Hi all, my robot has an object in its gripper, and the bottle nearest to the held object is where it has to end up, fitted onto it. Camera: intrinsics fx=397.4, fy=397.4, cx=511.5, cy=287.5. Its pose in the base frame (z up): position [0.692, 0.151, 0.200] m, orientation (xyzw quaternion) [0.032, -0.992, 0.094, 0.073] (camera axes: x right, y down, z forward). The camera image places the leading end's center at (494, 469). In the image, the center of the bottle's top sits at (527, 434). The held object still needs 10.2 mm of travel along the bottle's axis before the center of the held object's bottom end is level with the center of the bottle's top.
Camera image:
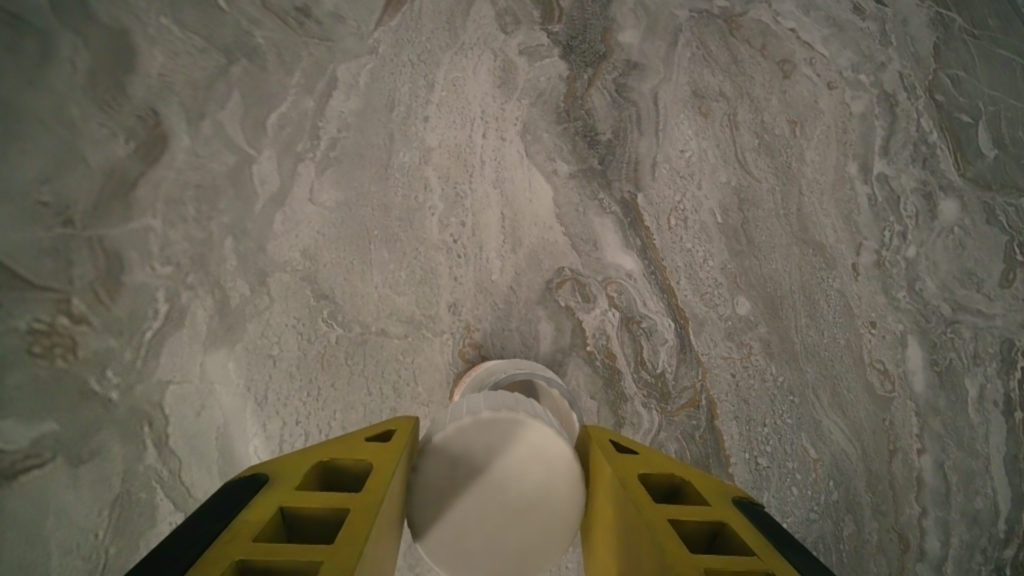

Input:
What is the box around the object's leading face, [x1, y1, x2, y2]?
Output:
[413, 389, 572, 548]
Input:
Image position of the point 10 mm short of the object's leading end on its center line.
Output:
(496, 488)
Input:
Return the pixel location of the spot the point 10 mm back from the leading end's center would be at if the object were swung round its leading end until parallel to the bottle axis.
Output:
(498, 480)
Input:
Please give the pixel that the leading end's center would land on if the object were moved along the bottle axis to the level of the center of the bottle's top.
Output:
(490, 459)
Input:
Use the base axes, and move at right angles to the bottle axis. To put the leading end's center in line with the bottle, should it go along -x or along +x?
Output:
-x
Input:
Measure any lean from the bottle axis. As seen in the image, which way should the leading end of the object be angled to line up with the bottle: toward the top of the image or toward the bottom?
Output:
bottom
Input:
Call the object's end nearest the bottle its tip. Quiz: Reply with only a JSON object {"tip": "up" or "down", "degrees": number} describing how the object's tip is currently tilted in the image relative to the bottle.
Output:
{"tip": "up", "degrees": 10.9}
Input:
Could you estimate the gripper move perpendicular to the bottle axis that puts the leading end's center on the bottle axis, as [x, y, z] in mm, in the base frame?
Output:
[-10.5, -7.2, 0.0]
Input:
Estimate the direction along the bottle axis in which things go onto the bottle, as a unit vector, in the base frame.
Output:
[0.00, 0.00, -1.00]
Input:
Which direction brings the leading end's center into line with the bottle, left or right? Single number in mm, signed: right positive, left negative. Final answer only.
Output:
+10.9
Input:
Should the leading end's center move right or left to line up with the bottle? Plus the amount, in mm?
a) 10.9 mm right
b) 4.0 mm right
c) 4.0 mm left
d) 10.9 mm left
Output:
a
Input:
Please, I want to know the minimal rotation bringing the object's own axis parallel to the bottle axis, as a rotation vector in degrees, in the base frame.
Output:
[11, -3, 0]
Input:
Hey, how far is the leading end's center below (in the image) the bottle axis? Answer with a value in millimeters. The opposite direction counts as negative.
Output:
+6.7
